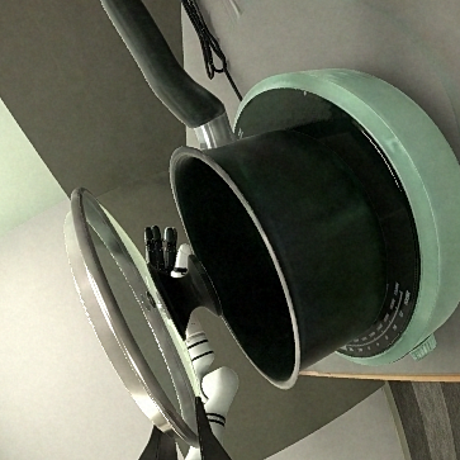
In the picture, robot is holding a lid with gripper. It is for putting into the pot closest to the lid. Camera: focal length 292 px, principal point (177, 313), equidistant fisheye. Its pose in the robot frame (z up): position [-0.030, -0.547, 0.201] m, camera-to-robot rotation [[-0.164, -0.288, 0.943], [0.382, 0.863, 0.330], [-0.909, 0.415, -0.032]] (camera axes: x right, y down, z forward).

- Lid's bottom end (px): (210, 282)
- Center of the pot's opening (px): (226, 273)
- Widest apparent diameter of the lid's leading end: 58 px
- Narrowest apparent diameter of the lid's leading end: 7 px
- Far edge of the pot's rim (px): (208, 282)
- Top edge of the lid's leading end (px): (197, 256)
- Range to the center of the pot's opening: 21.6 cm
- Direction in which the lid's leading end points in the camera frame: [0.90, -0.43, -0.02]
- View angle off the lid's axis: 83°
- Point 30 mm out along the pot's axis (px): (189, 290)
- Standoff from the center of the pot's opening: 15 mm
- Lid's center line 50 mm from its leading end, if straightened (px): (145, 312)
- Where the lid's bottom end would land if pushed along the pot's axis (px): (229, 274)
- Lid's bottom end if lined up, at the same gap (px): (208, 281)
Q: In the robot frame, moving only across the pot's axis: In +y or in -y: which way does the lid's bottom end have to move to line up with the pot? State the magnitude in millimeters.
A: +y, 1 mm
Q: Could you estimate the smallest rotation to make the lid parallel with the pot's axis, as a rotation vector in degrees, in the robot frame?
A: [2, -3, 0]
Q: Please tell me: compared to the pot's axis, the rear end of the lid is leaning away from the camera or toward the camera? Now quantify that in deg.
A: Away, 3°
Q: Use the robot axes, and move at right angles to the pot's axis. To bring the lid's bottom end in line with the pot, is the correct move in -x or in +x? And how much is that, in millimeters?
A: Unclear from this view: somewhere between 0 mm and 11 mm +x. A closer look or another angle would help.
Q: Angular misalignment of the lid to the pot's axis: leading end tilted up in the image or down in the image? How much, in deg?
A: Up, 1°
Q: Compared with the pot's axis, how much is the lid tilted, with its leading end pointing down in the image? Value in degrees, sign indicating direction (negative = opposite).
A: -1
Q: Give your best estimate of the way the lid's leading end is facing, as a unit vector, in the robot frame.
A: [-0.04, -0.04, -1.00]
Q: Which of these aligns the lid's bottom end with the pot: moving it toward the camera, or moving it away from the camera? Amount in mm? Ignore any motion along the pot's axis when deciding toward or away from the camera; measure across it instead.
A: Can't tell exactly from this view: somewhere between 2 mm toward and 15 mm away. I'd look again from closer, or from another side.
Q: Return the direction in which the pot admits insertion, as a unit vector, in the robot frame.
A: [0.00, 0.00, -1.00]
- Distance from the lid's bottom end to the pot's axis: 7 mm
